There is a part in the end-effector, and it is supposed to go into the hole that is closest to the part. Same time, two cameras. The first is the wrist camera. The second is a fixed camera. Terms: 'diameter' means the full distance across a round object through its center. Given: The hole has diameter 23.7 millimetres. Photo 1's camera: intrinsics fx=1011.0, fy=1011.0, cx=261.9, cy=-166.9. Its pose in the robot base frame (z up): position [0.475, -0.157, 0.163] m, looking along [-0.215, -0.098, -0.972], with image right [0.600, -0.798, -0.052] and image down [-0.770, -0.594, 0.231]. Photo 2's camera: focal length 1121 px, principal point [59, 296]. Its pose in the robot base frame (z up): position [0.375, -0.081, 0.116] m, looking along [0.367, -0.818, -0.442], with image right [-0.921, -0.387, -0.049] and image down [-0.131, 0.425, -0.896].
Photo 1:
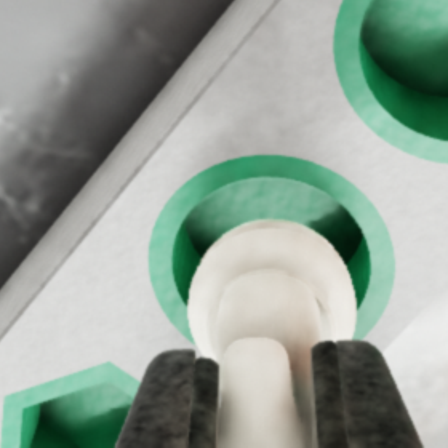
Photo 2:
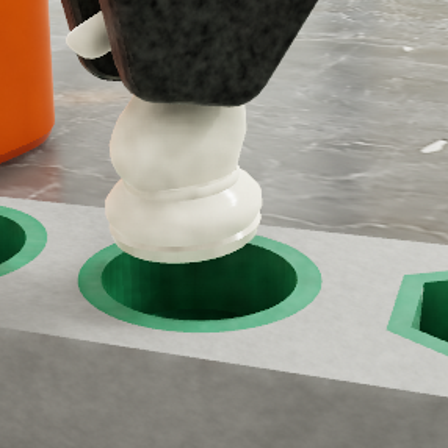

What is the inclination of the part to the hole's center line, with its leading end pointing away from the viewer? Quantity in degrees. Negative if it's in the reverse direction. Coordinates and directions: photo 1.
4
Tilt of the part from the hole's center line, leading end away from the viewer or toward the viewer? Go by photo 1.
Away
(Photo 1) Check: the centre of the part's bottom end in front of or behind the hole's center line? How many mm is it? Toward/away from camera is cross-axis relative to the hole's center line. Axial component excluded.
In front, 1.5 mm
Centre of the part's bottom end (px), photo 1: [273, 286]
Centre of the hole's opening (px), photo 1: [270, 265]
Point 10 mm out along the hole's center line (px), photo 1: [266, 325]
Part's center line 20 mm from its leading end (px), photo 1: [265, 415]
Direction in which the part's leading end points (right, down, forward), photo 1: [0.04, -0.16, 0.99]
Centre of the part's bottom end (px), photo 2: [185, 233]
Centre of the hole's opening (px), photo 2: [198, 275]
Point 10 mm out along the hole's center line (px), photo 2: [198, 199]
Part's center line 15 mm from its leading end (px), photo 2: [176, 113]
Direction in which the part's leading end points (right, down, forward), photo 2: [0.12, 0.89, 0.45]
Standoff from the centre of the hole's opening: 5.6 mm
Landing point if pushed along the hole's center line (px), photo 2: [185, 276]
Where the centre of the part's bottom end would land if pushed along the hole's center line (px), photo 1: [275, 255]
